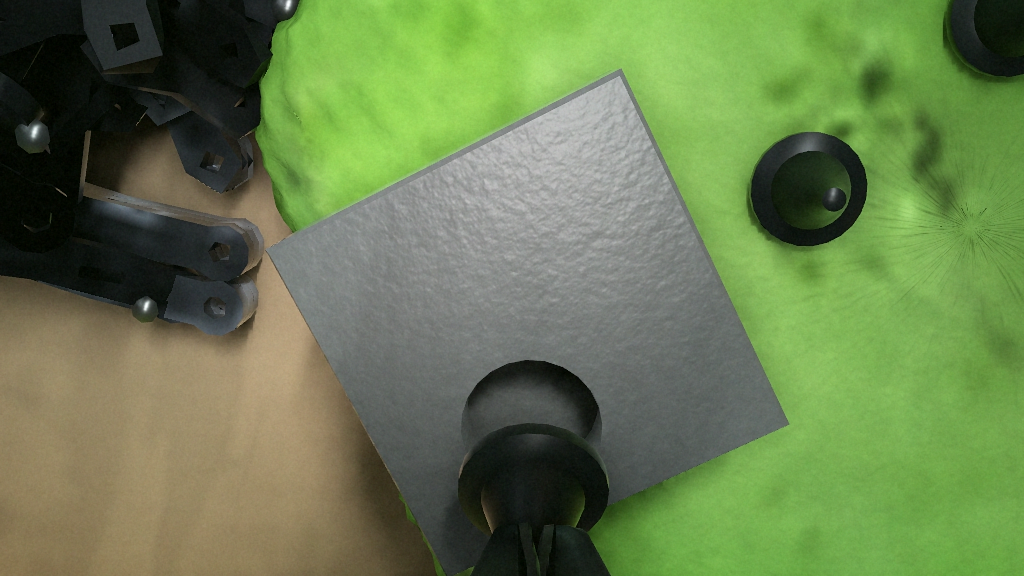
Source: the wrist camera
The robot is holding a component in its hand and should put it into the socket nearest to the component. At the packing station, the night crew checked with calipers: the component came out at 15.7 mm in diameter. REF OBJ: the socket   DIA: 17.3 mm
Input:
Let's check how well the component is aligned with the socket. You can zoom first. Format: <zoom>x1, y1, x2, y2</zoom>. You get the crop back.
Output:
<zoom>300, 216, 660, 576</zoom>
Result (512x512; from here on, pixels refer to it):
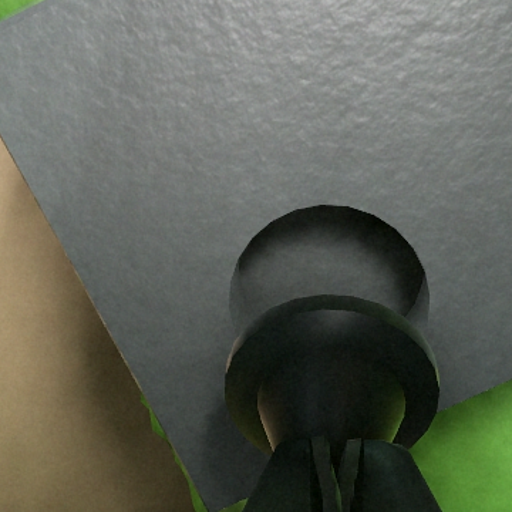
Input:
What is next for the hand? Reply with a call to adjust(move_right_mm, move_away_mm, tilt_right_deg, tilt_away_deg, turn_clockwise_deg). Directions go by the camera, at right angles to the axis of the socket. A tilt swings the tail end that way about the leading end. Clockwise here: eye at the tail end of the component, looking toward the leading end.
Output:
adjust(-0.6, 0.7, -1, -19, 0)
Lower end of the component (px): [332, 369]
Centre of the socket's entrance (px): [329, 301]
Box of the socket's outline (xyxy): [228, 204, 430, 396]
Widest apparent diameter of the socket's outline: 202 px
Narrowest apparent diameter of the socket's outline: 190 px
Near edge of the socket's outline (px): [334, 204]
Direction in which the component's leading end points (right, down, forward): [0.04, -0.51, 0.86]
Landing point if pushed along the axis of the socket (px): [335, 293]
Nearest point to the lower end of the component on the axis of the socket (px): [324, 378]
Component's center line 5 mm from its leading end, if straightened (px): [331, 396]
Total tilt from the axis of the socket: 19 deg
